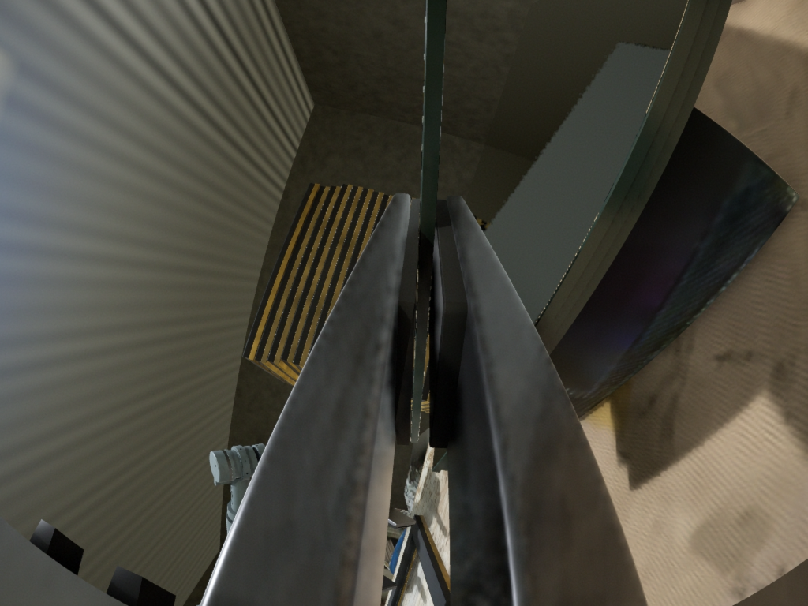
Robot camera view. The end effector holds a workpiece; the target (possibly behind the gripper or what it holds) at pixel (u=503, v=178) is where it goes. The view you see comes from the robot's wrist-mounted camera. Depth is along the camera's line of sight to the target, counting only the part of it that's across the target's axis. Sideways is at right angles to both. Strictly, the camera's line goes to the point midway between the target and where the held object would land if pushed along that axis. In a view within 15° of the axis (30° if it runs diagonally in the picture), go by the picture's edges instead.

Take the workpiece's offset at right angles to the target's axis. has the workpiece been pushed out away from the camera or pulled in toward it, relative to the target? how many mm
pushed out away from the camera, 6.7 mm
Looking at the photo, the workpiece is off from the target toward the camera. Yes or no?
No
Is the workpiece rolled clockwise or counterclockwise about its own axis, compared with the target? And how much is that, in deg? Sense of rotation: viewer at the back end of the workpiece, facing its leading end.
4.4° clockwise
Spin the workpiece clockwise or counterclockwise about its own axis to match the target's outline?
Counterclockwise
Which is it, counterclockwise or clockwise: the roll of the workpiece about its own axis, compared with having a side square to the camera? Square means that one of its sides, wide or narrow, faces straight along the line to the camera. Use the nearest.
Clockwise
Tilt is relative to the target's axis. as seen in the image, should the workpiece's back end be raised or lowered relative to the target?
it should be raised.
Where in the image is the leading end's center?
(429, 156)
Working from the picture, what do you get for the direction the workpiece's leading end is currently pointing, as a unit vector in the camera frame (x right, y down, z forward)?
[1.00, 0.04, -0.04]
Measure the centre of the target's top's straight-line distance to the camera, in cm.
14.5 cm
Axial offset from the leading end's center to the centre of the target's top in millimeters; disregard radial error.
29.6 mm
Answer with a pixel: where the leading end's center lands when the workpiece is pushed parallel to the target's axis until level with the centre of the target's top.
(500, 177)
